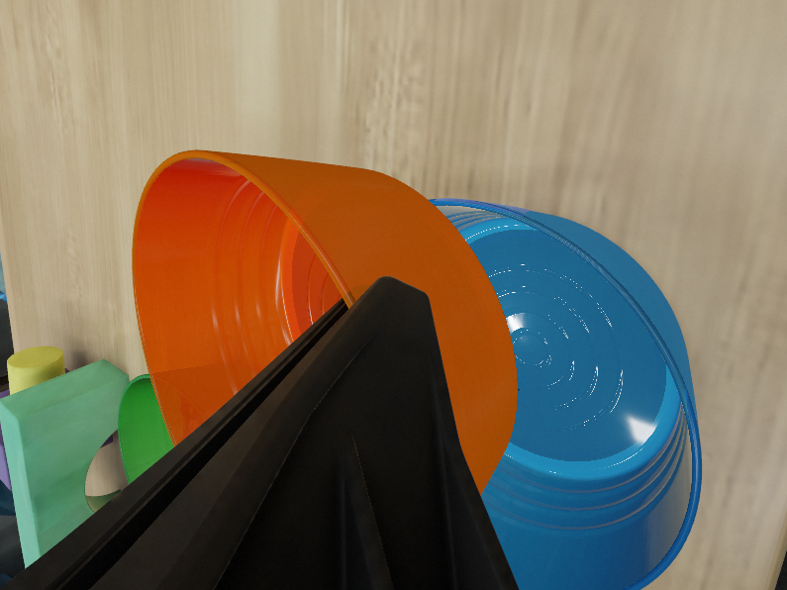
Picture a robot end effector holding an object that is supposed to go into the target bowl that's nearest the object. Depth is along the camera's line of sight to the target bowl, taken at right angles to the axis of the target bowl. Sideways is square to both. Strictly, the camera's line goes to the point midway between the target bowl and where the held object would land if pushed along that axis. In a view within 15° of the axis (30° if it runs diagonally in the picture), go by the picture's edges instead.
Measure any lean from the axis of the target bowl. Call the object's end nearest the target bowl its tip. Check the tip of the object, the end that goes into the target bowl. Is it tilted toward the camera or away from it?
Toward the camera
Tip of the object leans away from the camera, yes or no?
No
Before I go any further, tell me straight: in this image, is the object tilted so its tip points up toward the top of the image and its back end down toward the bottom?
No
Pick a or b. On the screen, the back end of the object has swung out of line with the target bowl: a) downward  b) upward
b
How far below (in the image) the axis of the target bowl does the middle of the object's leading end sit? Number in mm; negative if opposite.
-30.4
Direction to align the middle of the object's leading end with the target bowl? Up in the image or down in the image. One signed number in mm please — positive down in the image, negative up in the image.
30.4
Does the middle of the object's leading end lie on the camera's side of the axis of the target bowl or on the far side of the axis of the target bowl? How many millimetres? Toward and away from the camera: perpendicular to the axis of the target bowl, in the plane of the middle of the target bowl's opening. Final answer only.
Far side, 2.4 mm
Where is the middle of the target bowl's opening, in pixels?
x=463, y=402
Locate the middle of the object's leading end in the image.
x=378, y=328
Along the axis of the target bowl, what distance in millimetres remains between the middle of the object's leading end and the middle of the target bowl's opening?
10.4 mm
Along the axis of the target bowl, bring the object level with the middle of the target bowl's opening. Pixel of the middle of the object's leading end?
x=399, y=317
